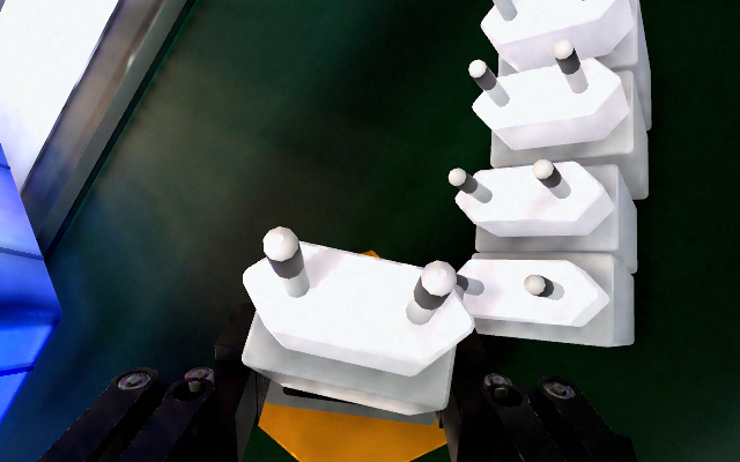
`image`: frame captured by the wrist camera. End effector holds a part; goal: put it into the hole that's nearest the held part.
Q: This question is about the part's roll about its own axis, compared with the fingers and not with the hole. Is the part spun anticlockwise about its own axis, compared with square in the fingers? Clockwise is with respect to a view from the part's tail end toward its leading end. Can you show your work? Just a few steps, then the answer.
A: Across its leading end, its midline runs from [290, 343] to [420, 373]
Square in the fingers, that would run from [288, 356] to [421, 359]
So it's rolled about 11° clockwise
So: no
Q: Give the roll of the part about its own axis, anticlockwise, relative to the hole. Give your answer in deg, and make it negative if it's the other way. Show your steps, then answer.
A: Across its leading end, its midline runs from [290, 343] to [420, 373]
Matched to the hole, that would run from [288, 349] to [421, 367]
So it's rolled about 5° clockwise
So: -5
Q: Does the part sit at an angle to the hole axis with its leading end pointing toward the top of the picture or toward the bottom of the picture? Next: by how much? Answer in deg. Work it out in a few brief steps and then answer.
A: Leading end at [355, 358]
50 mm back along its center line: [356, 321]
If it were straight, that would be at [360, 310]
The difference has a component of 11.5 px toward the bottom of the picture
At about 5.49 px/mm, that's 11.5 / 5.49 = 2.1 mm
Its tail end leans asin(2.1 / 50) = 2° that way, so its leading end points toward the top of the picture
So: up, 2°
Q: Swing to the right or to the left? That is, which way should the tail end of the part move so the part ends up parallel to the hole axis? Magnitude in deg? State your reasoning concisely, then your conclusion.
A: Leading end at [355, 358]
50 mm back along its center line: [356, 321]
If it were straight, that would be at [360, 310]
The difference has a component of 3.9 px to the left
At about 5.59 px/mm, that's 3.9 / 5.59 = 0.7 mm
Its tail end leans asin(0.7 / 50) = 1° that way, so its leading end points to the right
So: right, 1°
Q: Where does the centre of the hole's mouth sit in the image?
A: [356, 359]
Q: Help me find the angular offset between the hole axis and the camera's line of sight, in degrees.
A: 10°
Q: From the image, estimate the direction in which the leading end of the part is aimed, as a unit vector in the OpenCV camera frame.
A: [-0.03, 0.38, 0.92]
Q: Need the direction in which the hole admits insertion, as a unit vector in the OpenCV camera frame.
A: [-0.05, 0.42, 0.91]
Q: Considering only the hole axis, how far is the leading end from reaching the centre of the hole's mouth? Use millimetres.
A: Hard to tell from nearly end-on: probably 0 to 8 mm. A side view would help.
